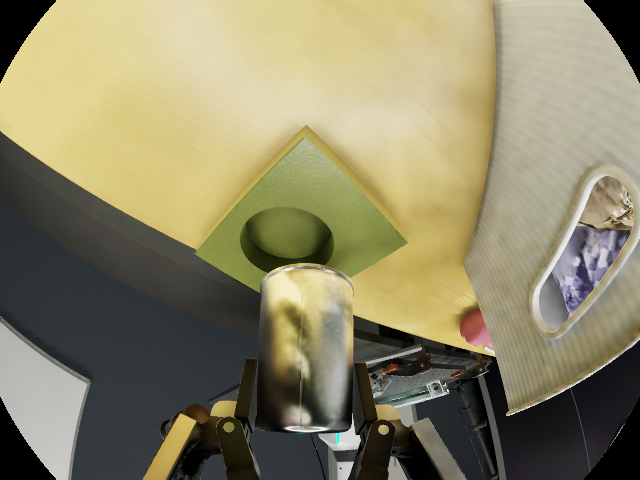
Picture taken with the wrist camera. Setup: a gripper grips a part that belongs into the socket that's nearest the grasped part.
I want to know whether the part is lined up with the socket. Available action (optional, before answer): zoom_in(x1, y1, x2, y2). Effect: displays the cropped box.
zoom_in(160, 90, 550, 480)
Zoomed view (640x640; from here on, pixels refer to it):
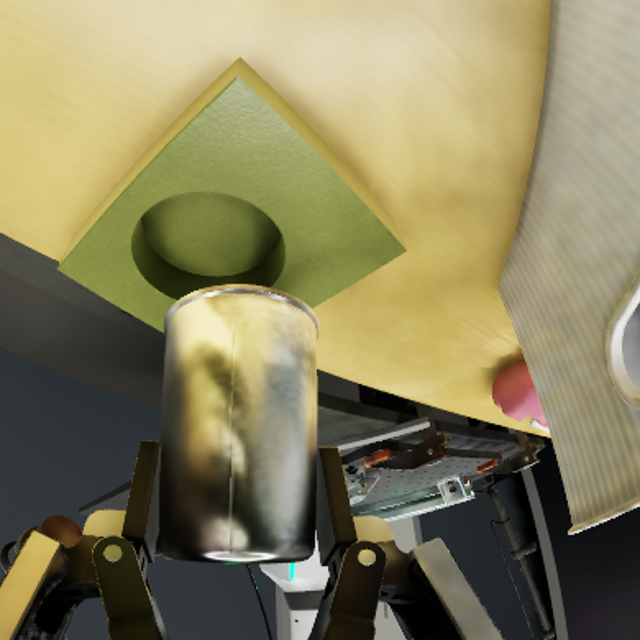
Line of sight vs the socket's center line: 43°
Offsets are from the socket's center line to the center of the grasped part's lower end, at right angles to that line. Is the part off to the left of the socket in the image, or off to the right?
It's off to the right.
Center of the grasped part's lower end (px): (241, 332)
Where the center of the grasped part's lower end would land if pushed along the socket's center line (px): (242, 278)
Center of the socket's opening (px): (207, 256)
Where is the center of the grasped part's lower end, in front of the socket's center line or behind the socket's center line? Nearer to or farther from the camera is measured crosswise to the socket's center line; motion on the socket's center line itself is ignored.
Behind
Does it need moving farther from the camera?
No.
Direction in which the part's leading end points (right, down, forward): [-0.01, -0.72, 0.70]
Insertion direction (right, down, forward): [-0.02, -0.66, 0.75]
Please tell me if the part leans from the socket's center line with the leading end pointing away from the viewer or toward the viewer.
Toward
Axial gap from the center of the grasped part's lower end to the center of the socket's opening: 0.0313 m
